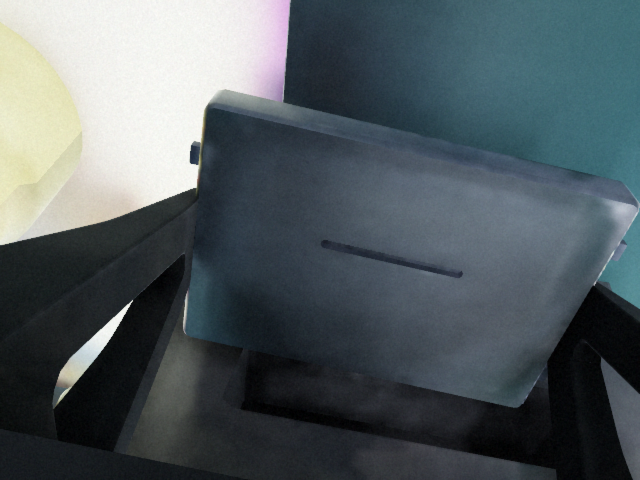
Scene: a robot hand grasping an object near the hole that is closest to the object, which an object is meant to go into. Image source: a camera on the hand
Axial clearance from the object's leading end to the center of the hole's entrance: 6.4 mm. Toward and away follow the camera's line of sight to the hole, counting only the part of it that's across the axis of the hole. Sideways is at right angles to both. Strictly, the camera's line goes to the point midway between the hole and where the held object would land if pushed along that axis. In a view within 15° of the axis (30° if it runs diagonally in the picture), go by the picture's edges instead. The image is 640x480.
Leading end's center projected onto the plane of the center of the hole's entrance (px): [349, 365]
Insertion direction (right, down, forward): [-0.14, 0.74, 0.66]
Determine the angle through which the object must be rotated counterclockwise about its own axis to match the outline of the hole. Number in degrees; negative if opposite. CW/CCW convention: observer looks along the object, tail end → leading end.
0
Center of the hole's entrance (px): [413, 400]
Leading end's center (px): [354, 348]
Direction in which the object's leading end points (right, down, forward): [-0.20, 0.81, 0.55]
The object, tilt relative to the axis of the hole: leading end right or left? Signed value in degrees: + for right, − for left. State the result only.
-1
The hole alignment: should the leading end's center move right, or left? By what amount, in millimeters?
Right, 17.1 mm
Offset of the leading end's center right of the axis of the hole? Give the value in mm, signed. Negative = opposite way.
-17.1
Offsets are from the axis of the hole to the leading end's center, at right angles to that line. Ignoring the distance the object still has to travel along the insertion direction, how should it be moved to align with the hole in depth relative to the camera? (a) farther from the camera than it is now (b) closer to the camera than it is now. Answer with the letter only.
b
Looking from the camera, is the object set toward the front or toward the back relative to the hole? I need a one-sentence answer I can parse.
It is set toward the back.
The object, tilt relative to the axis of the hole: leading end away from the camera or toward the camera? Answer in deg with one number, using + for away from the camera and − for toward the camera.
-8
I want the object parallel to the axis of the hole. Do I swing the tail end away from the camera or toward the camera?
Toward
